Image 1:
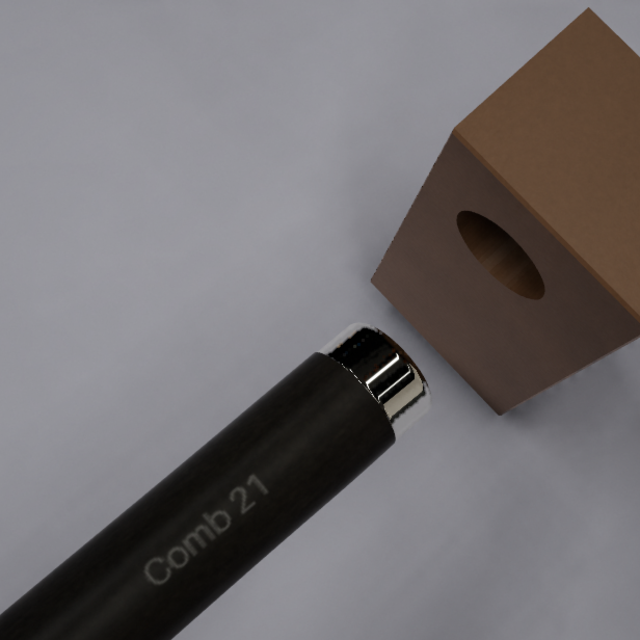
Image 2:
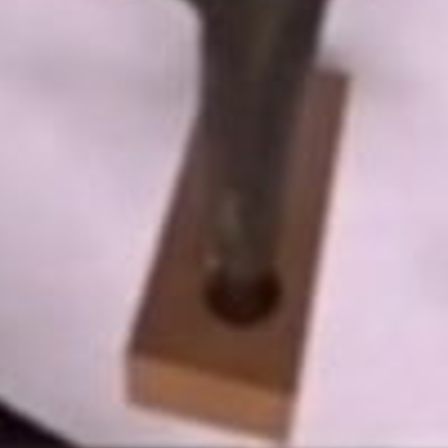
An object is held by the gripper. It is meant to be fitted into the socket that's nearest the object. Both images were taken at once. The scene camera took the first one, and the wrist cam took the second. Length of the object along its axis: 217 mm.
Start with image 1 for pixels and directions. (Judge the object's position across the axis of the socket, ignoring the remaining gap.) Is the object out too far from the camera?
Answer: No
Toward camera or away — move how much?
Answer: 3 mm away from the camera.
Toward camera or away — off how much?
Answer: 3 mm toward the camera.
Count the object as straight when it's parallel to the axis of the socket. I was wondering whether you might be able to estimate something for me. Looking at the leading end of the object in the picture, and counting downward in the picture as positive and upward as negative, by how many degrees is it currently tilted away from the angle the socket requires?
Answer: +2°
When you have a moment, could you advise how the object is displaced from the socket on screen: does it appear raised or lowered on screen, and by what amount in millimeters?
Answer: Lowered, 1 mm
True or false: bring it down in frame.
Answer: False
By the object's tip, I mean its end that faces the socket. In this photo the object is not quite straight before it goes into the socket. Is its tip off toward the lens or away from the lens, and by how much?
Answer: Away from the lens, 7°
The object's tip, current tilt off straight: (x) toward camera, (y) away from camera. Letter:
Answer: y
